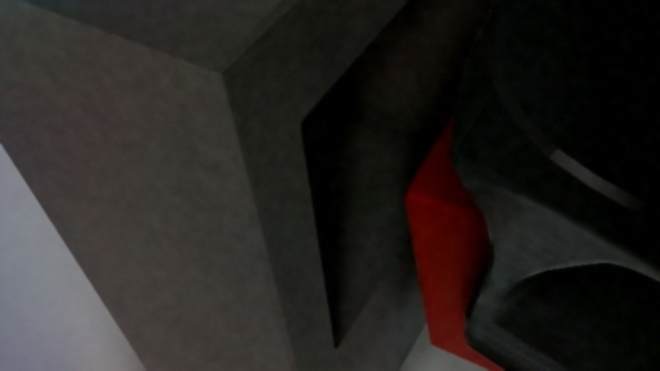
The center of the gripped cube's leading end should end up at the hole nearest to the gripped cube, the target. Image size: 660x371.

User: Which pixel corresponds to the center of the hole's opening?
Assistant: (409, 140)
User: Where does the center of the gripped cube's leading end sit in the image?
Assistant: (474, 178)
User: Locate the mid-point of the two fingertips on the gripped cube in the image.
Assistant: (572, 218)
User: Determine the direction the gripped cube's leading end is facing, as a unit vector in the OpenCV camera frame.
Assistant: [-0.84, -0.29, 0.45]
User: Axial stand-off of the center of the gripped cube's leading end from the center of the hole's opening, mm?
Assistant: 5.3 mm
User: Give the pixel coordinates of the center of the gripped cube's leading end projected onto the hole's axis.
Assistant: (441, 152)
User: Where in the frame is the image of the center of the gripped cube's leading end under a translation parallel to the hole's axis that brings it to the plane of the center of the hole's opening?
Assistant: (448, 169)
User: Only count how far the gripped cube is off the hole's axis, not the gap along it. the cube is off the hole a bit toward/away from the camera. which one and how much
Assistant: away, 28.3 mm
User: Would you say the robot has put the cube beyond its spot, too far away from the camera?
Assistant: Yes
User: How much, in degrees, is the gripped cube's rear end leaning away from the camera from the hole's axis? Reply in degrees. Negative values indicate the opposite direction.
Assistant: -4
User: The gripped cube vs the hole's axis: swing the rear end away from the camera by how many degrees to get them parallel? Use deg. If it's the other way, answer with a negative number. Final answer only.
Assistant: 4
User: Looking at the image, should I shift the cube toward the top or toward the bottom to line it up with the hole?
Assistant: Shift it toward the top of the image.
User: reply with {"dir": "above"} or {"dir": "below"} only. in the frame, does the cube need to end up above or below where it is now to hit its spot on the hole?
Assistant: {"dir": "above"}
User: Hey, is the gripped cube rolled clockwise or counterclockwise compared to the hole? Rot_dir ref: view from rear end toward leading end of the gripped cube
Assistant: counterclockwise
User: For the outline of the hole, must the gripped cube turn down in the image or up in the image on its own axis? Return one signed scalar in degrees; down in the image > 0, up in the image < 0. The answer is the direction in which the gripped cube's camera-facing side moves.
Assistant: -4
